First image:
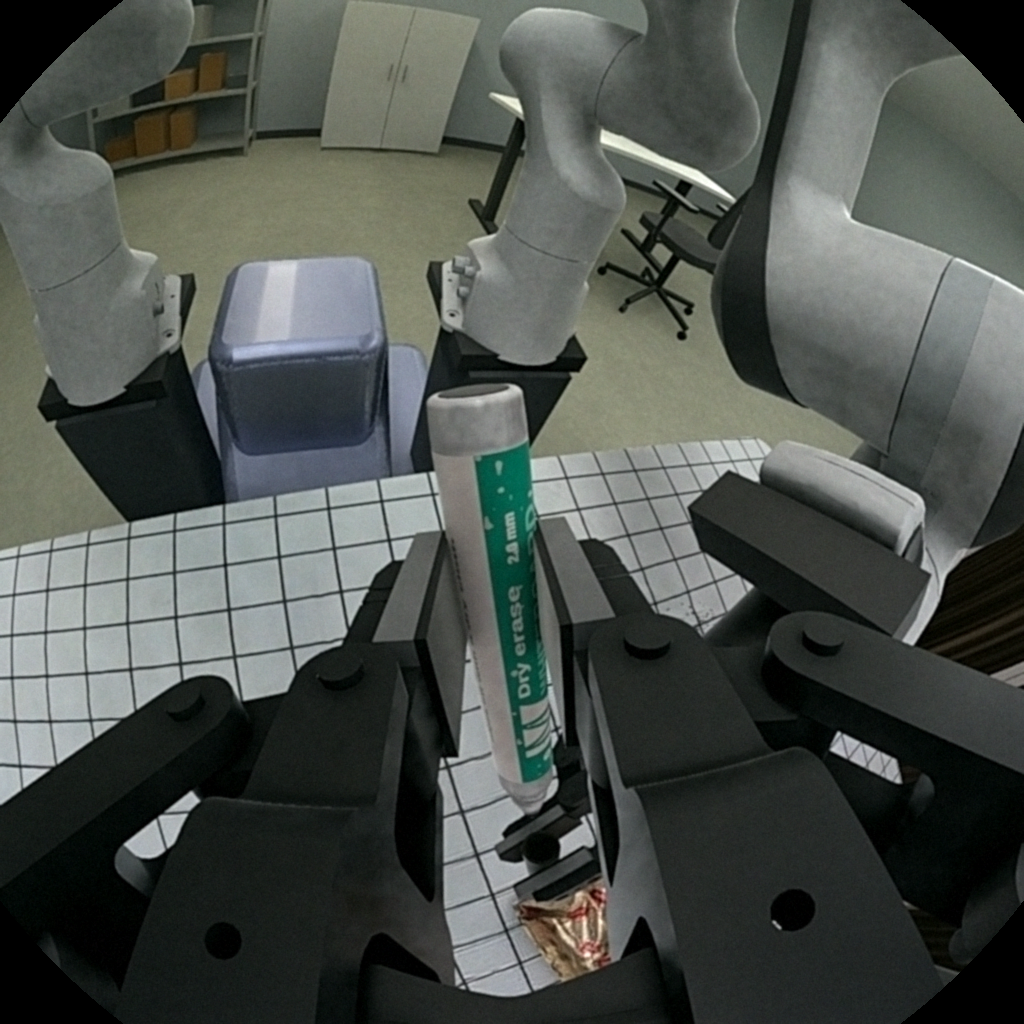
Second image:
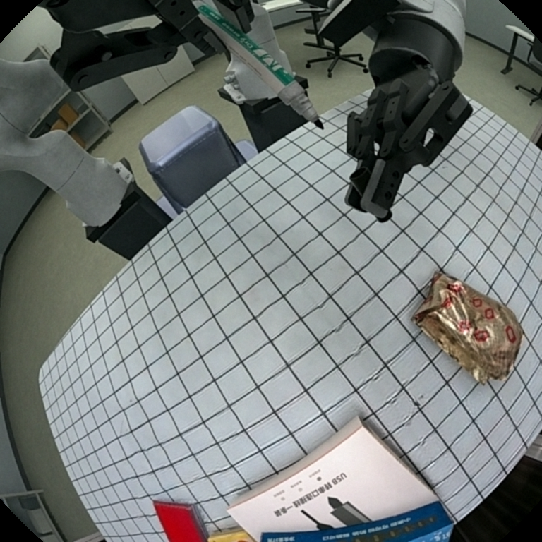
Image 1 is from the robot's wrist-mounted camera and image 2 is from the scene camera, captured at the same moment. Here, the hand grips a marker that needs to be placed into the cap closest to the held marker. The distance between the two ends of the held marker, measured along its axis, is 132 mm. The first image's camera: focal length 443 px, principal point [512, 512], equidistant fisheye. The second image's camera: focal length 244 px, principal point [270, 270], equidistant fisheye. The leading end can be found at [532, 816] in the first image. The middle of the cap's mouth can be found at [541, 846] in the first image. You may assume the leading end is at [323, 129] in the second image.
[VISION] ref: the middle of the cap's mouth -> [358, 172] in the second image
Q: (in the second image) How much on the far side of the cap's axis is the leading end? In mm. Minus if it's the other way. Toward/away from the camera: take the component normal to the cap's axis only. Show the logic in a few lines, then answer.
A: The second image: leading end at [323, 129], cap at [358, 172]
The first image: leading end at [532, 816], cap at [541, 846]
Let g be the gap along the axis, d the offset away from the second image's camera, and s the offset to the right in the second image
s ≈ -1.8 mm
In the second image it looks 36.7 mm out along the axis: 0.94 g + 0.33 d = 36.7
In the first image it looks 11.2 mm out along the axis: 0.34 g + 0.93 d - 0.11 s = 11.2
Solving: g = 40.0 mm, d = -2.8 mm
So: -2.8
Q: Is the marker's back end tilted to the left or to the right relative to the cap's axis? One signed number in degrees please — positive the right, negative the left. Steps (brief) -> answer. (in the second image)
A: Leading end at [323, 129]
50 mm back along its center line: [272, 74]
If it were straight, that would be at [273, 72]
The difference has a component of 1.9 px to the left
At about 1.51 px/mm, that's 1.9 / 1.51 = 1.3 mm
Its back end leans asin(1.3 / 50) = 1° that way, so its leading end points to the right
So: -1
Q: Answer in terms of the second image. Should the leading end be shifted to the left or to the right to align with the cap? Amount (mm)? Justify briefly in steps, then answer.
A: Leading end at [323, 129], cap at [358, 172]
Gap along the axis ≈ 39.9 mm
Pushed straight in, it lands at [356, 175]
Its miss has a component of 2.5 px to the left
Scale that way ≈ 1.35 px/mm
Offset = 2.5 / 1.35 = 1.9 mm
So: right, 1.9 mm
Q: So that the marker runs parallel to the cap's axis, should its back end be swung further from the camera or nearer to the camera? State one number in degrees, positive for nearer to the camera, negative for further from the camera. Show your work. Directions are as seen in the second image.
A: If it were straight, the marker would be seen about 83° from end-on
It's seen about 85° from end-on
Its back end leans 85 - 83 = 2° further from the camera, so its leading end points nearer to the camera
So: 2
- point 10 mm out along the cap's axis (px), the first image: [540, 838]
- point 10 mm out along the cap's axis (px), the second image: [350, 161]
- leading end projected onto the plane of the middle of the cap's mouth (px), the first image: [536, 852]
